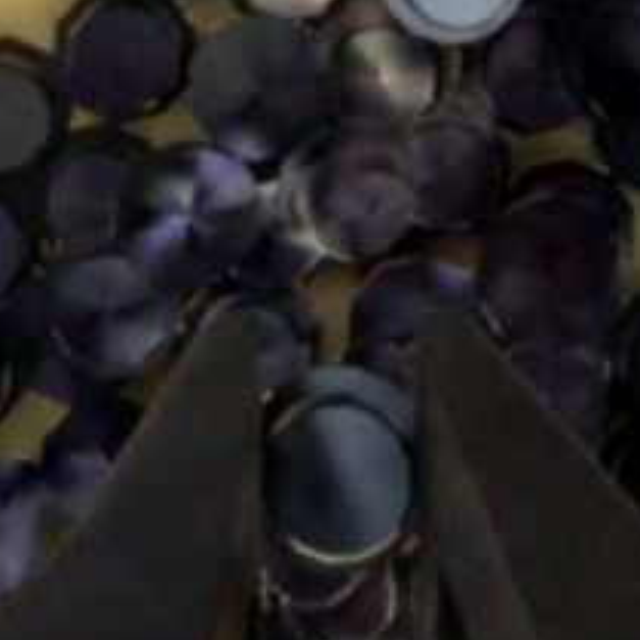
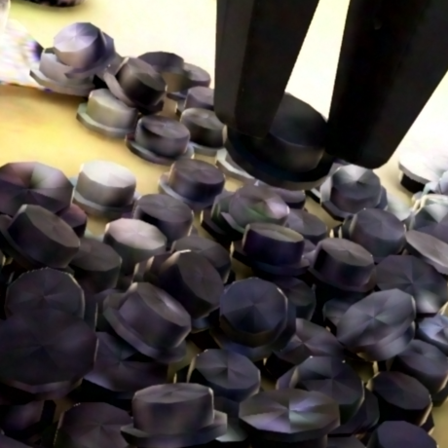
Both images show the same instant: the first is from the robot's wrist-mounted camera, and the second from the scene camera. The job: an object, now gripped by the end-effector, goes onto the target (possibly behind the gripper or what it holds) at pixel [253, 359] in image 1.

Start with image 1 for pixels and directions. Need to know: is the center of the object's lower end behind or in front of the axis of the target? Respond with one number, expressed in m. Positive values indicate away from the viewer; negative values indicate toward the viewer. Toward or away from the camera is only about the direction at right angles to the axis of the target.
-0.0047
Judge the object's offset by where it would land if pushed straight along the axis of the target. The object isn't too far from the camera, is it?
No, it isn't.
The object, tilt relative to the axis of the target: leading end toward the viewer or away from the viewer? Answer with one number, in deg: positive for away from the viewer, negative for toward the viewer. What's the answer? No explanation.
13
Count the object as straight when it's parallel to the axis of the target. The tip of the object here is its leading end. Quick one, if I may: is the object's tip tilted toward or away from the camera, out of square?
Away
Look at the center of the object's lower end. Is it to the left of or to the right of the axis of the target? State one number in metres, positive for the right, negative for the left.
0.0049
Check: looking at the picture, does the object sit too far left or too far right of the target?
Too far right
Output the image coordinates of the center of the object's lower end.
(336, 466)
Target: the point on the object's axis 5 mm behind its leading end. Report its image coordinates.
(339, 480)
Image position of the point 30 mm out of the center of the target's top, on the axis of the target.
(271, 512)
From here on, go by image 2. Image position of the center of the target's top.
(227, 367)
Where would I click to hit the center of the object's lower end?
(276, 151)
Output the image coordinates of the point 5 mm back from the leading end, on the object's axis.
(291, 118)
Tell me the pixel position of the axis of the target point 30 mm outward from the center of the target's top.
(291, 176)
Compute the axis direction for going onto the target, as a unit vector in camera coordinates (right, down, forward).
[-0.33, 0.81, 0.48]
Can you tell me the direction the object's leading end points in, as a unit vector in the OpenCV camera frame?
[-0.41, 0.66, 0.63]
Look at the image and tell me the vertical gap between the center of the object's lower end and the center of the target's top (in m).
0.0352
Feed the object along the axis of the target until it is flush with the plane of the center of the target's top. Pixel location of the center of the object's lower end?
(200, 387)
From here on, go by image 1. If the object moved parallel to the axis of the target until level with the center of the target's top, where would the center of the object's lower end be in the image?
(299, 297)
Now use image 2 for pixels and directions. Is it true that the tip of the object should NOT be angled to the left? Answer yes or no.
yes
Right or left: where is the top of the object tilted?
right
